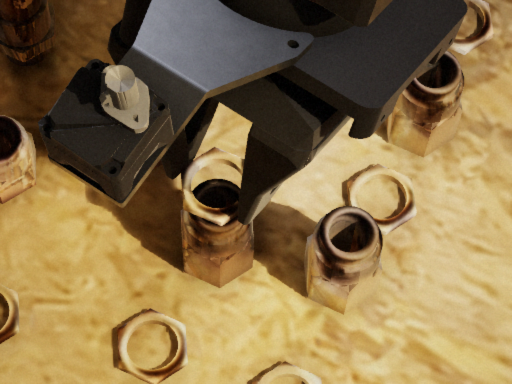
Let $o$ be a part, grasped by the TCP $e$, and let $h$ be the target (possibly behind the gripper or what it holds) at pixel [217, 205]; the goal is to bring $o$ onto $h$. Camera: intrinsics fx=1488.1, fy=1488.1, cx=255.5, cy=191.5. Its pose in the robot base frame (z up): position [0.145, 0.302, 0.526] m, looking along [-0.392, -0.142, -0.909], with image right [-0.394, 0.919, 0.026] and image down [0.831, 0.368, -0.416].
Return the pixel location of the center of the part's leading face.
(217, 187)

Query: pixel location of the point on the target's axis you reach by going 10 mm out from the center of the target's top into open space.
(217, 193)

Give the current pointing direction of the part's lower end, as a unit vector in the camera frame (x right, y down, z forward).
[-0.01, 0.41, 0.91]

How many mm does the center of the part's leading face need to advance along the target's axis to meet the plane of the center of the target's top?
6.6 mm

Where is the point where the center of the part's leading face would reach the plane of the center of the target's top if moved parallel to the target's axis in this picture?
(217, 195)

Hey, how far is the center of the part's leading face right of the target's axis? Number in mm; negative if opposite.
0.1

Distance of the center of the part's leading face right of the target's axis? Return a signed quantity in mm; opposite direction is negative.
0.1

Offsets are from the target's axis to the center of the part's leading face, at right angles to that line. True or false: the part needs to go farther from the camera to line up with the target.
False

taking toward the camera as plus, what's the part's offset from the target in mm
-3.8 mm

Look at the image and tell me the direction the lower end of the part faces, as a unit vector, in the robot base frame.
[-0.02, 0.01, -1.00]

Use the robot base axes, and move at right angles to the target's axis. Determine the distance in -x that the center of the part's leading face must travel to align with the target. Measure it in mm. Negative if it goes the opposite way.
-3.6

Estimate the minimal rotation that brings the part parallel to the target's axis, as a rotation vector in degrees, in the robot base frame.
[0, -1, 0]

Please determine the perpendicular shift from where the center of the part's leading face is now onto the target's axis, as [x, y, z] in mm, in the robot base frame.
[3.6, 1.4, 0.0]
